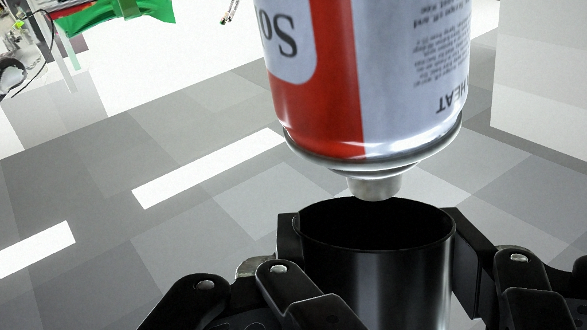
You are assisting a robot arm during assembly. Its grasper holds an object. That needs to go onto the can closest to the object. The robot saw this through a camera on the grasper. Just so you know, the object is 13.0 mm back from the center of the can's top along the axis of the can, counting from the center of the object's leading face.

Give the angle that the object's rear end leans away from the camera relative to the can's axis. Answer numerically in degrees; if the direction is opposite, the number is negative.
-21

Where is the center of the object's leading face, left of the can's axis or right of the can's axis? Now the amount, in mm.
2.0 mm left

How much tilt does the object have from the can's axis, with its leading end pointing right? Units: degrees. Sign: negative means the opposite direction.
5

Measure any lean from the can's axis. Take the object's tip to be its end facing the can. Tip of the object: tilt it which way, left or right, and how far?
5° to the left
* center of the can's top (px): (375, 186)
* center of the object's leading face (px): (371, 218)
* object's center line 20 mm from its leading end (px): (371, 274)
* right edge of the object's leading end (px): (454, 219)
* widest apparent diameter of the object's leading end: 163 px
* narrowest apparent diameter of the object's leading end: 56 px
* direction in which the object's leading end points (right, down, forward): [-0.03, -0.97, -0.23]
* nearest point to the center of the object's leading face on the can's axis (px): (377, 217)
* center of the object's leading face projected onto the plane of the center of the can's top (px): (368, 187)
